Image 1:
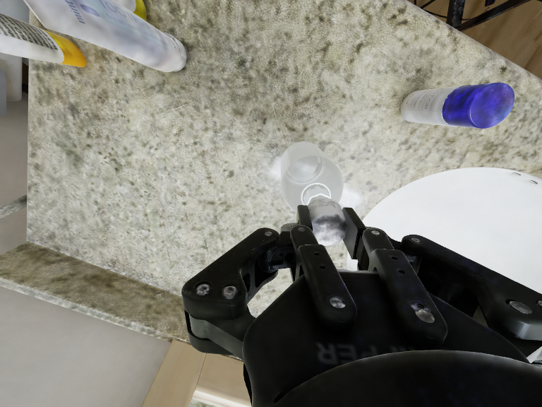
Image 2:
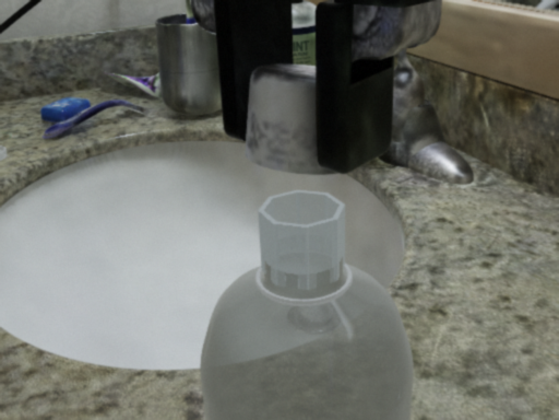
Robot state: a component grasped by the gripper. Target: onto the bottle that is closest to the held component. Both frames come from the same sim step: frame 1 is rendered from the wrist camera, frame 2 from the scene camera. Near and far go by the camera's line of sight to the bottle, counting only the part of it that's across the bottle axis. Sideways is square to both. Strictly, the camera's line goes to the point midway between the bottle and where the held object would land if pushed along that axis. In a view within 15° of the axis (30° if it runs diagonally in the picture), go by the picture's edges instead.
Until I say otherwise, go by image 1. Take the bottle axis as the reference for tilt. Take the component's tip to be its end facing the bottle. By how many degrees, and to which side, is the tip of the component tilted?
5° to the right

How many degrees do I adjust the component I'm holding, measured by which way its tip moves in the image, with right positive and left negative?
-5°

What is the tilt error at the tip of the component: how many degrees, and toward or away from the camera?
9° toward the camera
